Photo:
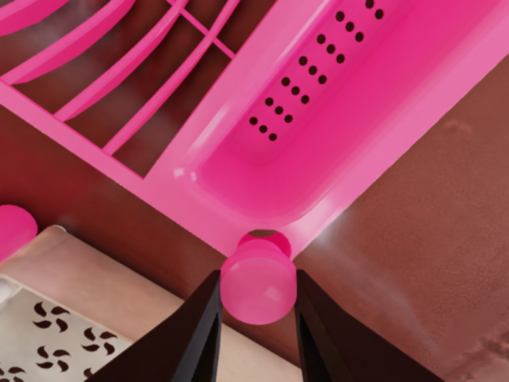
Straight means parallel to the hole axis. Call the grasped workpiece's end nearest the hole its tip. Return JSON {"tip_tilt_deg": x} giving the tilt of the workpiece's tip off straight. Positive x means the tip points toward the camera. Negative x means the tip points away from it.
{"tip_tilt_deg": -7}

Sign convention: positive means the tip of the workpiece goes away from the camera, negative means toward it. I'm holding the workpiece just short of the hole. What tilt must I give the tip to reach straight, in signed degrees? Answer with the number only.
-7

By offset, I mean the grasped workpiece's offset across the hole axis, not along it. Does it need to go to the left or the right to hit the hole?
right

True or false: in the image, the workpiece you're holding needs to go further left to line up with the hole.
False
